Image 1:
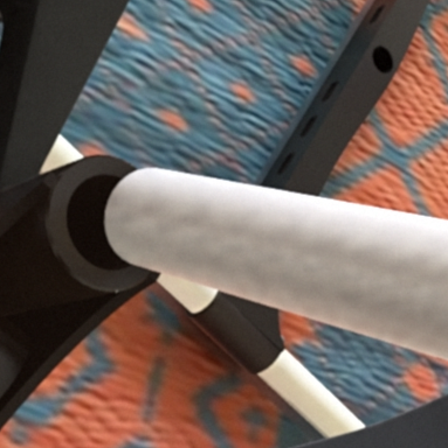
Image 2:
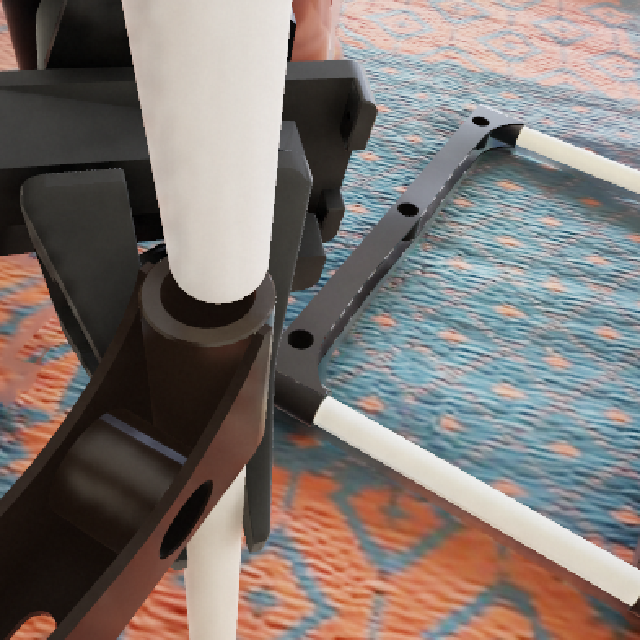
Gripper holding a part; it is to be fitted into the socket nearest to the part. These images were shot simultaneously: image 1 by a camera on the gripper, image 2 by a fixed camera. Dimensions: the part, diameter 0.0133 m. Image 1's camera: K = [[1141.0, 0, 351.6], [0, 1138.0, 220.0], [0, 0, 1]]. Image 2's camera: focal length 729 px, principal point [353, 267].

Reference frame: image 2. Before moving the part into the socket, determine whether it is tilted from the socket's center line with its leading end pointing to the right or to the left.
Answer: Right
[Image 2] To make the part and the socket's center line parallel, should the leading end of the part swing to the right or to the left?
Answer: Left
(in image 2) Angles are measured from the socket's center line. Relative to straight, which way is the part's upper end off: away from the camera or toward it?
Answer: Its upper end is off toward the camera.
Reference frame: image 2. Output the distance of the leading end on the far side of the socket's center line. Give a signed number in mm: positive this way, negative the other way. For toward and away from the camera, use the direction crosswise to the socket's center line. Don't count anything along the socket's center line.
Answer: 0
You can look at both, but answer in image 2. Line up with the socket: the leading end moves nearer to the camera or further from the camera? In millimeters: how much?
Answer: 0 mm
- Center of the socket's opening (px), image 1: [109, 222]
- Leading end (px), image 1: [148, 217]
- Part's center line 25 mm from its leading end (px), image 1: [259, 243]
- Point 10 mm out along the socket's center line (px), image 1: [150, 209]
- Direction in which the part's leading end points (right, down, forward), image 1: [-0.66, -0.13, 0.74]
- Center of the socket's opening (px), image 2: [208, 291]
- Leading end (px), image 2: [219, 258]
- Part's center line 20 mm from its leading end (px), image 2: [216, 177]
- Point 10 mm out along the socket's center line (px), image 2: [208, 242]
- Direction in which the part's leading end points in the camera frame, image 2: [-0.14, 0.44, 0.89]
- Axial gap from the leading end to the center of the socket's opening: 7 mm
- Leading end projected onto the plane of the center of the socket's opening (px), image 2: [219, 294]
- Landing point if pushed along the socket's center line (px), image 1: [119, 226]
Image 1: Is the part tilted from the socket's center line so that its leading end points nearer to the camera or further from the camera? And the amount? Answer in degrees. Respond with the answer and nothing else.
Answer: 7° further
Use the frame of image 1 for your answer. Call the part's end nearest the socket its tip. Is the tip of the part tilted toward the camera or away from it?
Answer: away
